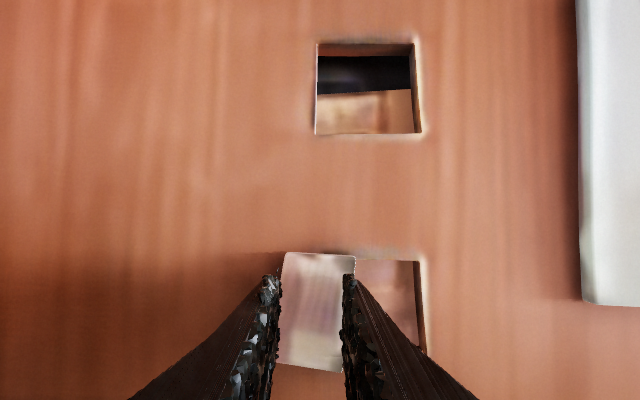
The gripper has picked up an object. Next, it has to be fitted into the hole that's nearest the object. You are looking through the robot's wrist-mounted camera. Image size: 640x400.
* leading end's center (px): (311, 305)
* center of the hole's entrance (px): (367, 306)
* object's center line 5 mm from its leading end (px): (311, 308)
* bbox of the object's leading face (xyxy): [268, 246, 354, 365]
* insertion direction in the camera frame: [0.01, 0.06, 1.00]
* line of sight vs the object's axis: 11.9 degrees
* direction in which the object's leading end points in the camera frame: [-0.01, 0.09, 1.00]
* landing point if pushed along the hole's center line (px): (312, 302)
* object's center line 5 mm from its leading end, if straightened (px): (311, 309)
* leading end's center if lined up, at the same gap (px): (368, 309)
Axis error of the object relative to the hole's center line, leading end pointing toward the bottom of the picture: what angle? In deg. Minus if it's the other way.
1.3
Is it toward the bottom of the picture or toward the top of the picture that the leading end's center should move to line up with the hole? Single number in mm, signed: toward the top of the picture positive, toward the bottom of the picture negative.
-1
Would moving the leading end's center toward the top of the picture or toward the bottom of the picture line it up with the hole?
down
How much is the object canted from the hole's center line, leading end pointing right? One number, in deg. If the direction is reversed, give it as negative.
-1.3
